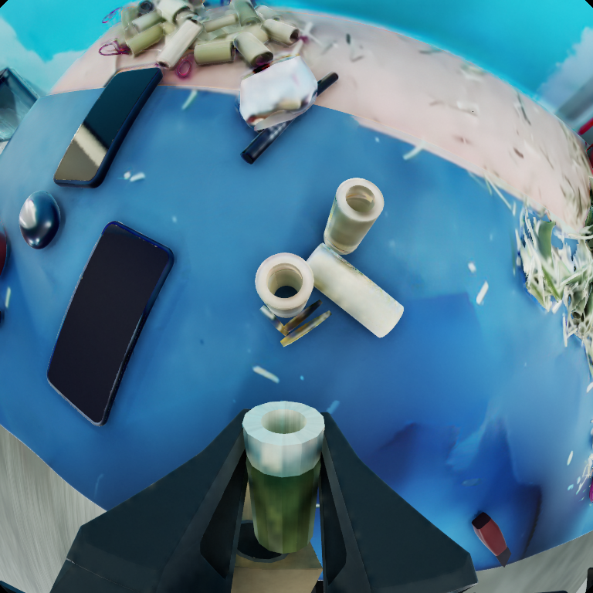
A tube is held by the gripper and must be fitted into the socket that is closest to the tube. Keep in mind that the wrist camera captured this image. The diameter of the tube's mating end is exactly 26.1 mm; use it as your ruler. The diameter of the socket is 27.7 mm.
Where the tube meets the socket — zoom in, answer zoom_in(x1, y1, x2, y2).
zoom_in(140, 343, 390, 593)
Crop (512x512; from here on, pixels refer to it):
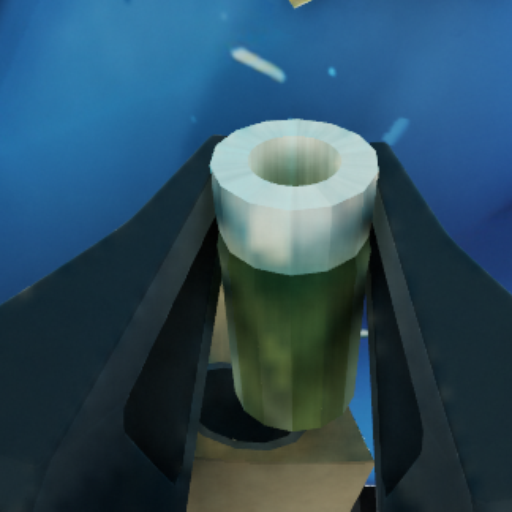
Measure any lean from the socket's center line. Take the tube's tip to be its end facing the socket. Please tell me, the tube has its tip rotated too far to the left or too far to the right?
Too far to the right.
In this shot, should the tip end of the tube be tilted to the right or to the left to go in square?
It should be tilted to the left.
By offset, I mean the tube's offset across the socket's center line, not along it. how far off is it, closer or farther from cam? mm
closer, 2.5 mm
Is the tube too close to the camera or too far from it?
Too close
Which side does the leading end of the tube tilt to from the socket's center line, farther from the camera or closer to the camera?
farther
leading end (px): (294, 385)
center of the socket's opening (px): (242, 403)
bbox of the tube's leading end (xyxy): [235, 343, 353, 431]
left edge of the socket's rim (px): (185, 384)
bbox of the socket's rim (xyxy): [182, 368, 299, 442]
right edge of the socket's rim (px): (300, 419)
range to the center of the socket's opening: 15.2 cm
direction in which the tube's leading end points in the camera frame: [-0.02, 0.99, 0.15]
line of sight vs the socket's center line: 48°
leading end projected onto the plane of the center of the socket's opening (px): (281, 421)
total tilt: 21°
